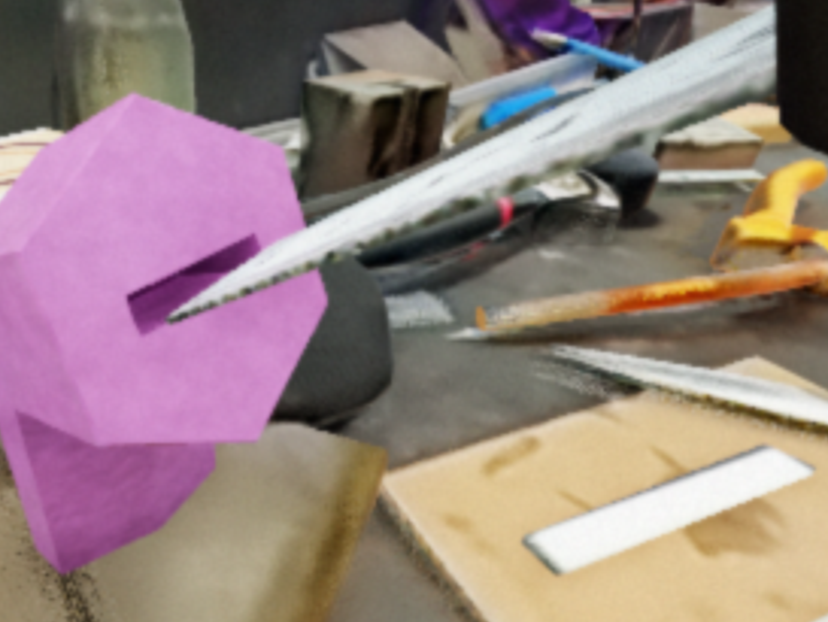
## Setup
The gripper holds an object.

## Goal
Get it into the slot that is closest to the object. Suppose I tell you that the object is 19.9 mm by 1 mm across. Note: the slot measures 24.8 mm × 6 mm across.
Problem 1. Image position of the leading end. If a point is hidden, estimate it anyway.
x=222, y=282
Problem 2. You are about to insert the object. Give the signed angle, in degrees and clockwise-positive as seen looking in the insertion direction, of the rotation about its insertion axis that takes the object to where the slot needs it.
+6°
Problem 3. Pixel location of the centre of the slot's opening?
x=201, y=281
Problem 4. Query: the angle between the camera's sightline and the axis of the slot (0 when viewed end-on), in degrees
36°
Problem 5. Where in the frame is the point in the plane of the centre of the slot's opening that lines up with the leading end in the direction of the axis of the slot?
x=173, y=285
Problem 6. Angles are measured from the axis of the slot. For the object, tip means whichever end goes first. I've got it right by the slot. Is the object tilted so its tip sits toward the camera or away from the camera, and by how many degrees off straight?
Tip away from the camera, 4°
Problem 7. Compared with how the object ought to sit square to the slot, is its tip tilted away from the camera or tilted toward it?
Away from the camera
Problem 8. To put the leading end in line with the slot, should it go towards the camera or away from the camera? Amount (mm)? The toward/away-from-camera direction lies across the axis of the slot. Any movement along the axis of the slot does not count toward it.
Away, 4.8 mm
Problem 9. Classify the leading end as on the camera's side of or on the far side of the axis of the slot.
Camera's side
